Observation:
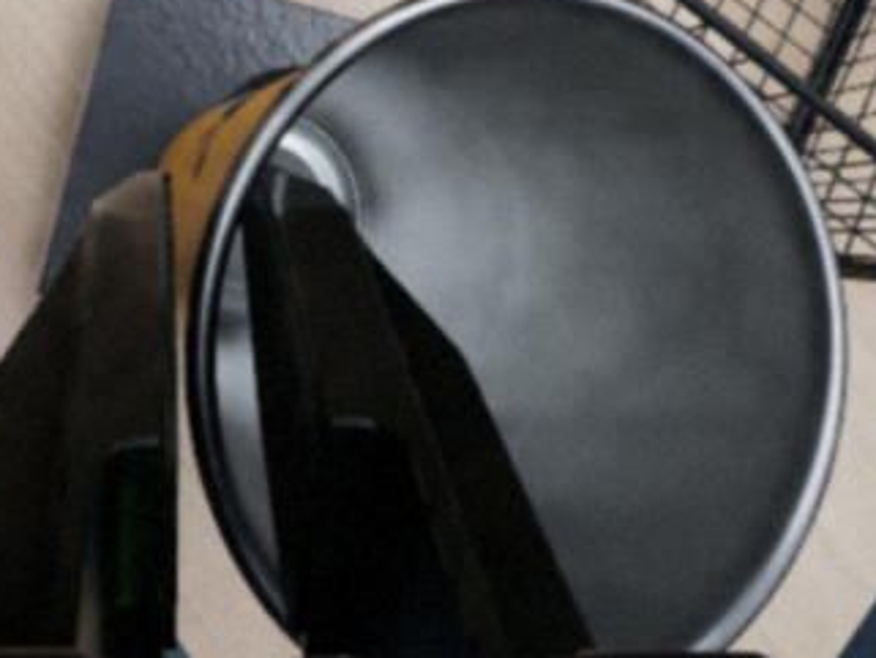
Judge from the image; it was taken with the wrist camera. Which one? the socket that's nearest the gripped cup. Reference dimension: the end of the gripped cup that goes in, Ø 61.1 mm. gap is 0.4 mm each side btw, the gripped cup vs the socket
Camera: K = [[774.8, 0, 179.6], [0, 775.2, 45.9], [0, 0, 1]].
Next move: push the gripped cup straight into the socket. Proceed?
No. Tilt the gripped cup's rear end 8° up in the image, pivoting on its leading end. Move the gripped cup 7.5 mm up in the image and 15.9 mm away from the camera. Then push it straight in.
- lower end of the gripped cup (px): (258, 214)
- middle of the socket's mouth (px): (307, 179)
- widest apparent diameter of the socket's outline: 236 px
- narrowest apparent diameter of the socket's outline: 216 px
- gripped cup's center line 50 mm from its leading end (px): (335, 248)
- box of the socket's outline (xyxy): [194, 66, 413, 300]
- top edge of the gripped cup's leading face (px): (249, 101)
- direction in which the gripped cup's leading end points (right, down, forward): [-0.20, 0.08, 0.98]
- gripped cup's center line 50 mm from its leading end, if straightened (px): (335, 210)
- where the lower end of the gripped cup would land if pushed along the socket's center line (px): (254, 214)
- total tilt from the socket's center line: 8°
